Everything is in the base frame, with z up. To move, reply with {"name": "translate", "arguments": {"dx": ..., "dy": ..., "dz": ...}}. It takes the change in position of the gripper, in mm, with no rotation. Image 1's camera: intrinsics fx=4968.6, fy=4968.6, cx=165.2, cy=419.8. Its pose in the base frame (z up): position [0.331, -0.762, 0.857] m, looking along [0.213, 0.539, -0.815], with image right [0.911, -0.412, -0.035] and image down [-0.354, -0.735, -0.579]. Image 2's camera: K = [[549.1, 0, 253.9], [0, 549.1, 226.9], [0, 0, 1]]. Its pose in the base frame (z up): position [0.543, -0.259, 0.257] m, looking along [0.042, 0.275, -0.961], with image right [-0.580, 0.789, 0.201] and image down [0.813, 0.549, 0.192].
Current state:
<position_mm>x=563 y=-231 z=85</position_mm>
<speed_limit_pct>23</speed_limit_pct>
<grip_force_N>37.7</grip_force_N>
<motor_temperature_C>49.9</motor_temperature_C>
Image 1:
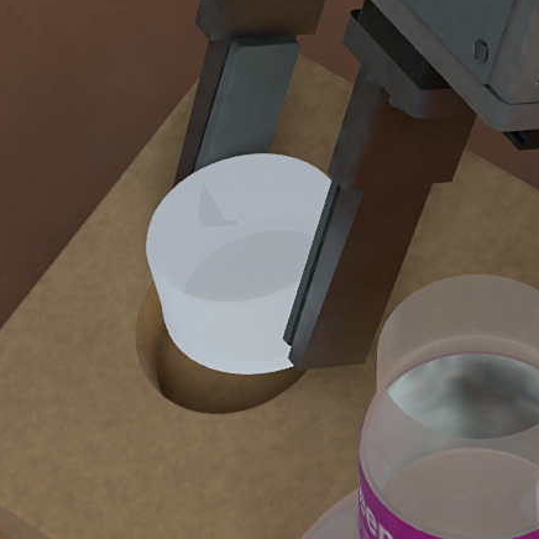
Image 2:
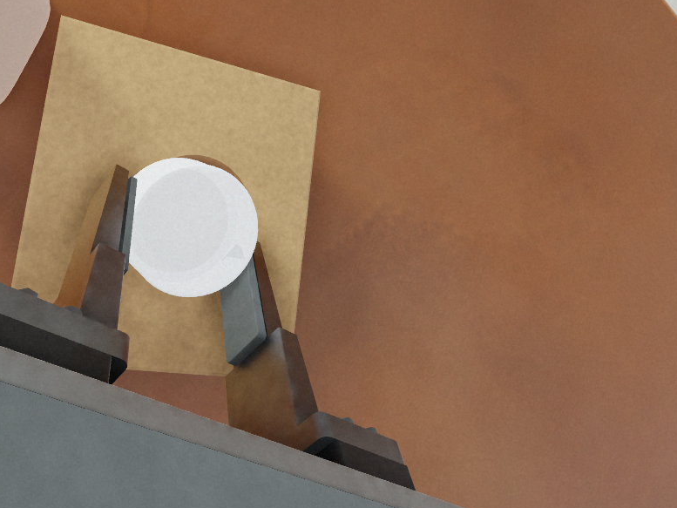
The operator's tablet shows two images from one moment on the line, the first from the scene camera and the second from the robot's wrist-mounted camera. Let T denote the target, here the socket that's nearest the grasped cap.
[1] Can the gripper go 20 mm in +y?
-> {"name": "translate", "arguments": {"dx": 0, "dy": 20, "dz": 0}}
